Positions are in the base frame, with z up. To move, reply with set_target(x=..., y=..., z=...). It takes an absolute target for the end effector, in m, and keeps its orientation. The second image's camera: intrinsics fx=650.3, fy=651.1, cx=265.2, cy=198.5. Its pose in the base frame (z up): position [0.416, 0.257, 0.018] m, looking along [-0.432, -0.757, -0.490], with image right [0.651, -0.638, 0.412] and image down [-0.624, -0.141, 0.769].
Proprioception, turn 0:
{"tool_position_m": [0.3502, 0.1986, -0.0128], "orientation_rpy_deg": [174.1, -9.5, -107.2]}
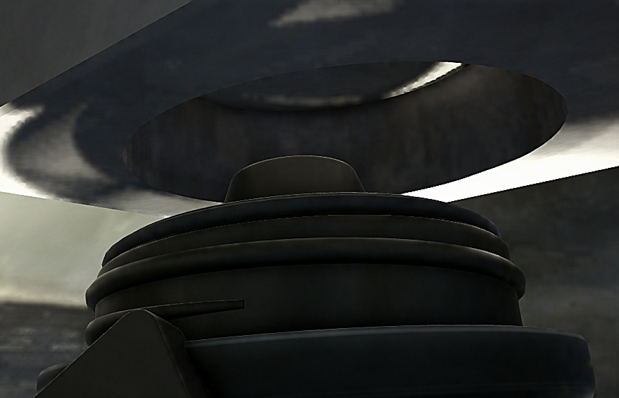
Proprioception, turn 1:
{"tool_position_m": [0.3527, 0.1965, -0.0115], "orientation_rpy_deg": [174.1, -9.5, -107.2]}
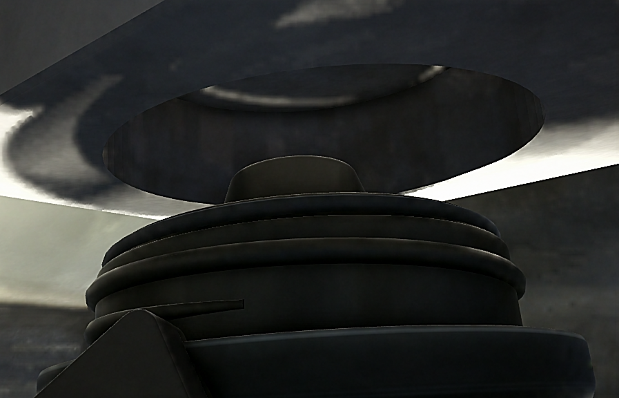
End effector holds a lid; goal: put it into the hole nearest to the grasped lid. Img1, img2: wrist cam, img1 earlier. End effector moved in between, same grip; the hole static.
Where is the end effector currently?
[0.3527, 0.1965, -0.0115]
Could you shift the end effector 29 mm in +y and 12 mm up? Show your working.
Now at [0.3527, 0.1965, -0.0115]
Move by [0.0000, 0.0290, 0.0120]
x: 0.3527 + 0.0000 = 0.3527
y: 0.1965 + 0.0290 = 0.2255
z: -0.0115 + 0.0120 = 0.0005
Final answer: set_target(x=0.3527, y=0.2255, z=0.0005)
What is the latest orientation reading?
[174.1, -9.5, -107.2]
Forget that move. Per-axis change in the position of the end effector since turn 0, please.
[0.0025, -0.0021, 0.0013]
